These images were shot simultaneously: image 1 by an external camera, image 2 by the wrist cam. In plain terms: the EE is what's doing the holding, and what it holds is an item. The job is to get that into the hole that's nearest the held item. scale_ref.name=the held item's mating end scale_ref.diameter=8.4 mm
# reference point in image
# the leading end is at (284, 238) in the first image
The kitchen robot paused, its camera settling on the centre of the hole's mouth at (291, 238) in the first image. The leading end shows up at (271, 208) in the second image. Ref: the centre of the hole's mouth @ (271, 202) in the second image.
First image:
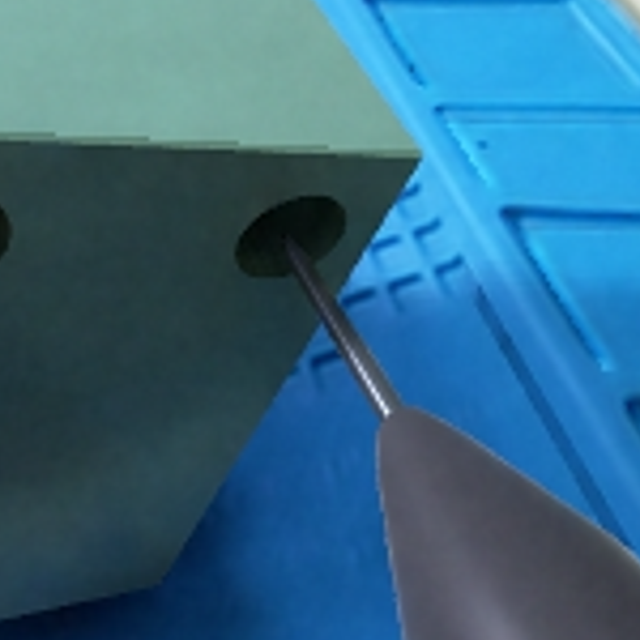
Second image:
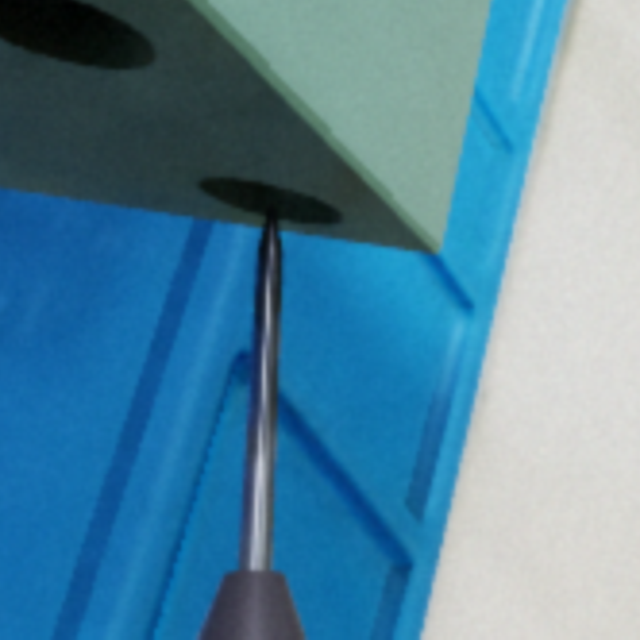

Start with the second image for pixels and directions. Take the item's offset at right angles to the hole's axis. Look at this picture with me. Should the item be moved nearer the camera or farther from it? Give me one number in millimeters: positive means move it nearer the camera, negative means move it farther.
-1.7 mm
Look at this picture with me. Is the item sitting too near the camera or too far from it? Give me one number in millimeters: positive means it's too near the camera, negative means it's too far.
+1.7 mm
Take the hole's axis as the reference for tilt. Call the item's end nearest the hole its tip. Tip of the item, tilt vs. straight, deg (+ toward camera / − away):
-15.8°
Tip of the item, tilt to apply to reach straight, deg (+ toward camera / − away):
15.8°
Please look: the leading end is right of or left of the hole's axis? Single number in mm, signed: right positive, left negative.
+0.1
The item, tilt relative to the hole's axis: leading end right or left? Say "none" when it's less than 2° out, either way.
Left
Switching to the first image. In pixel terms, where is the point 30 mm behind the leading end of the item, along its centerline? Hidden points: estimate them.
(451, 507)
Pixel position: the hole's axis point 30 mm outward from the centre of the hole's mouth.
(467, 581)
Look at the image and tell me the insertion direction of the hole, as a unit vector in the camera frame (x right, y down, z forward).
[-0.35, -0.62, 0.70]
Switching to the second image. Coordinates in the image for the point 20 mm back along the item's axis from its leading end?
(258, 511)
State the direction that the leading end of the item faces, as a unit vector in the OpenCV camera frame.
[-0.02, -0.81, 0.58]
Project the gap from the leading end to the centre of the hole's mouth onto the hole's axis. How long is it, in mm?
0.7 mm
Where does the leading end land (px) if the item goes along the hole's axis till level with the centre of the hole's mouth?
(274, 197)
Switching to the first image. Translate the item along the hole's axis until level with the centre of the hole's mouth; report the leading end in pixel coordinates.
(280, 231)
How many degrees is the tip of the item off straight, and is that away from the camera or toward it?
18.6°, away from the camera
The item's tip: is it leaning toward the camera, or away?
away
